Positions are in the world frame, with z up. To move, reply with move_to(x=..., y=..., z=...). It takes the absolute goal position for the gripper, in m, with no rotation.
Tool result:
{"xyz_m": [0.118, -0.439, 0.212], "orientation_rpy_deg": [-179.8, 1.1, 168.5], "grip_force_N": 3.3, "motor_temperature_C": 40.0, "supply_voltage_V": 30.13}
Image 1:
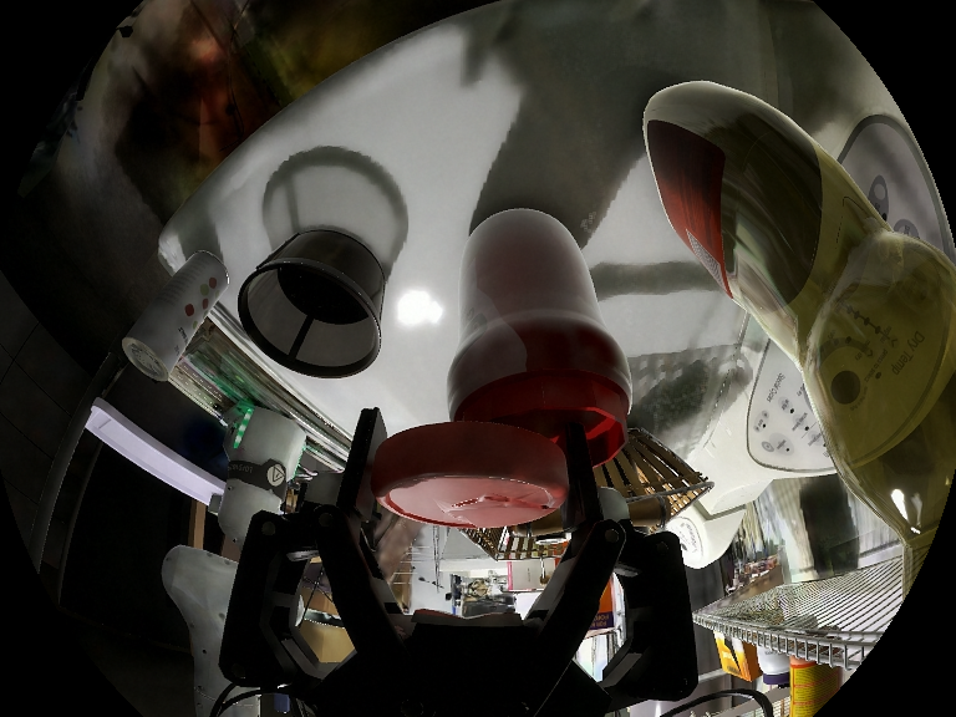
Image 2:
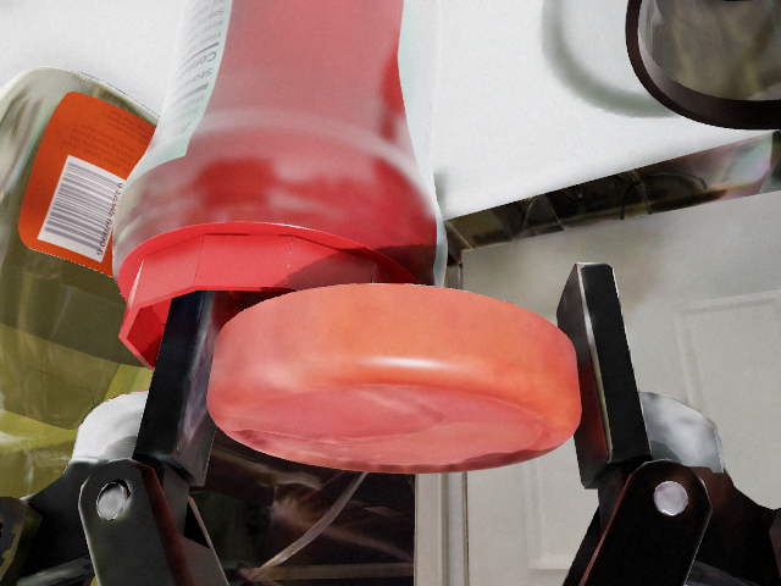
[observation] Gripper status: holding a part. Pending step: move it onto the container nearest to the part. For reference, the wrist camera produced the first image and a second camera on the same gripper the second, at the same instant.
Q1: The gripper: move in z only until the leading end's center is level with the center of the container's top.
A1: move_to(x=0.118, y=-0.439, z=0.208)
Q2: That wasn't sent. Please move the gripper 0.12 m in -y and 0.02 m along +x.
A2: move_to(x=0.138, y=-0.559, z=0.212)
